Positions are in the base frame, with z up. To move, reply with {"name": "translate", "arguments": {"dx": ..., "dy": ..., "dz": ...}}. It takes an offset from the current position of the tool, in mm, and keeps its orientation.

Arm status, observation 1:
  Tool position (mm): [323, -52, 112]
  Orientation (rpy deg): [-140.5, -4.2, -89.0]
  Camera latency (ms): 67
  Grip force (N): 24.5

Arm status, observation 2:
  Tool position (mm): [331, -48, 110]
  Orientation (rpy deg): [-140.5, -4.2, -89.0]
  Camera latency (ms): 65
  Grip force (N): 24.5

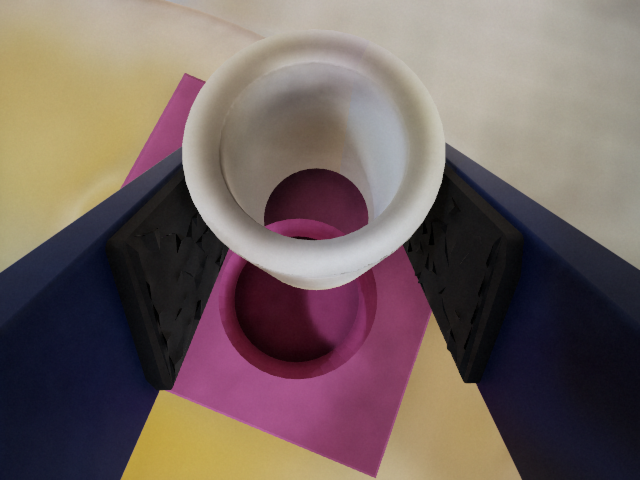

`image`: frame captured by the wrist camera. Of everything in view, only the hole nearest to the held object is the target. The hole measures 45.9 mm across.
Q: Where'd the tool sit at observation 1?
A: [323, -52, 112]
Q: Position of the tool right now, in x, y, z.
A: [331, -48, 110]
